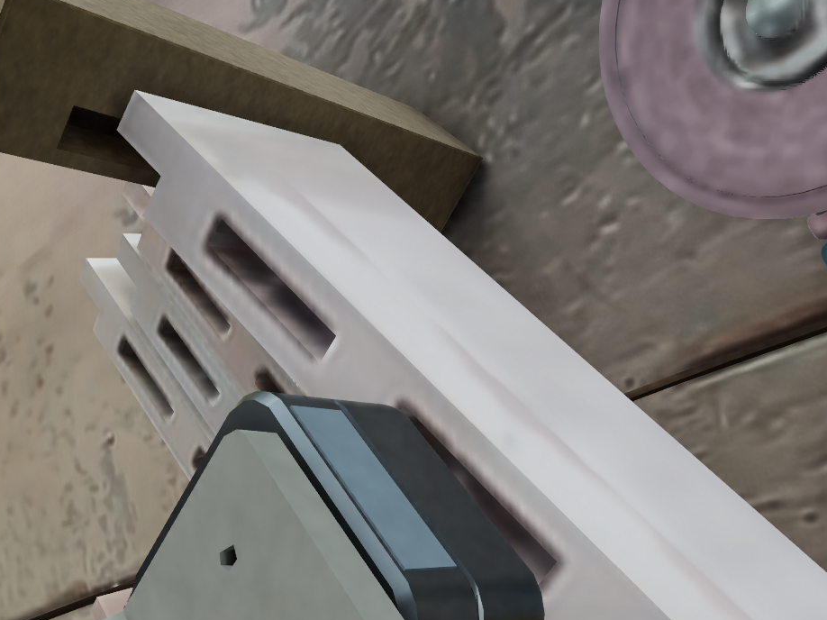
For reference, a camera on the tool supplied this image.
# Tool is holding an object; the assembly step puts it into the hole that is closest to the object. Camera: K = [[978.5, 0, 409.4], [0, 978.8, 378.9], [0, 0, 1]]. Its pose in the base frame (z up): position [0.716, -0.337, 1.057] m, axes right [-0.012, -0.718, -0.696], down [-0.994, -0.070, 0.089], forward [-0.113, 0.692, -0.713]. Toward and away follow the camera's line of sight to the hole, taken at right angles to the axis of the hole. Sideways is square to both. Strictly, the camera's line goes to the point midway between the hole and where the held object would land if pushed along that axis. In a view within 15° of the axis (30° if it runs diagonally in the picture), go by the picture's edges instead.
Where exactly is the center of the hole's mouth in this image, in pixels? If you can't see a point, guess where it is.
(190, 160)
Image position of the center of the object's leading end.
(240, 138)
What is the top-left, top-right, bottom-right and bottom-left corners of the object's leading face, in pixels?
(134, 89), (339, 144), (322, 175), (116, 129)
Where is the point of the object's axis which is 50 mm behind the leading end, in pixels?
(347, 238)
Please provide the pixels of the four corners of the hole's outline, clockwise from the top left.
(73, 105), (299, 169), (283, 203), (56, 148)
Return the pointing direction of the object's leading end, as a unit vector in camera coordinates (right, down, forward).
[-0.64, -0.63, 0.44]
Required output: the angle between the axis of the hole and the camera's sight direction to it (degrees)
41°
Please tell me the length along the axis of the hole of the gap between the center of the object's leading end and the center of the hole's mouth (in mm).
9.0 mm
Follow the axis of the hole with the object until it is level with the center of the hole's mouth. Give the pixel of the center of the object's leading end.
(224, 123)
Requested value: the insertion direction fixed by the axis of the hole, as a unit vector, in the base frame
[0.54, 0.84, 0.00]
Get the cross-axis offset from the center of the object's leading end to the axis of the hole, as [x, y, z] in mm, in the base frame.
[-10.4, 6.6, 7.4]
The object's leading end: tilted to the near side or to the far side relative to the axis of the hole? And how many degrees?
near side, 6°
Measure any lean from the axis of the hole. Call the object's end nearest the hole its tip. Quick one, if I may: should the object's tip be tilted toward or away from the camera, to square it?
Away
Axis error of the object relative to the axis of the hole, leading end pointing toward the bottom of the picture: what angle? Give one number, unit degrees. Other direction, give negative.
-1
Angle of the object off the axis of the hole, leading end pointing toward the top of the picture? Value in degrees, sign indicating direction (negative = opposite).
+1
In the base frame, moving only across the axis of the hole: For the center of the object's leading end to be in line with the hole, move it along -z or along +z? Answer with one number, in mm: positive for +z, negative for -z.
+7.4
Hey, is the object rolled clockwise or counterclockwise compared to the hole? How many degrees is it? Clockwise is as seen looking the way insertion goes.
counterclockwise, 1°
